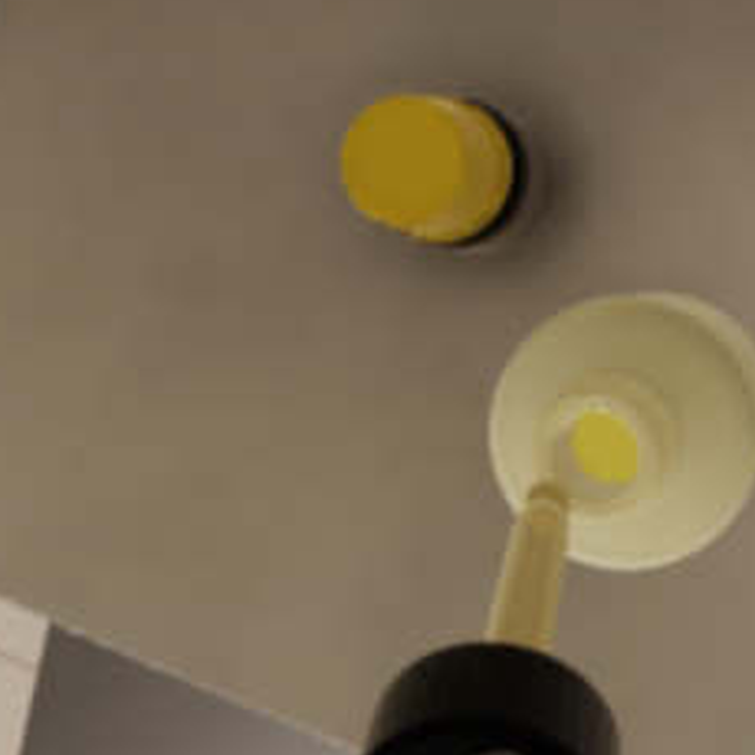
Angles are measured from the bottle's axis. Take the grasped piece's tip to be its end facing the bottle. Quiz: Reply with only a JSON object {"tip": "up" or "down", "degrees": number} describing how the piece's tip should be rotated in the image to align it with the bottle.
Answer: {"tip": "down", "degrees": 15}
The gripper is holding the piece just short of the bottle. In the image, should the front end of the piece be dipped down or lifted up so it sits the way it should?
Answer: down
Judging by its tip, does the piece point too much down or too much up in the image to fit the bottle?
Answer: up
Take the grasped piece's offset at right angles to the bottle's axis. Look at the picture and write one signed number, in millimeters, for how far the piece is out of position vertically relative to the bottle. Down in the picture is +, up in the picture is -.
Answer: +4.8 mm
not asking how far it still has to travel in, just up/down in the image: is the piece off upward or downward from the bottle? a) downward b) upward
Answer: a
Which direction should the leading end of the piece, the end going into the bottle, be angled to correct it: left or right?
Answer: right
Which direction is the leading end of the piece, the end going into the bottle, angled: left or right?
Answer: left
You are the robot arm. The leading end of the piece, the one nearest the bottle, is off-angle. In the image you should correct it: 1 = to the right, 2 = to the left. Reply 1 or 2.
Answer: 1
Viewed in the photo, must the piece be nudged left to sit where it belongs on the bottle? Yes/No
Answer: No
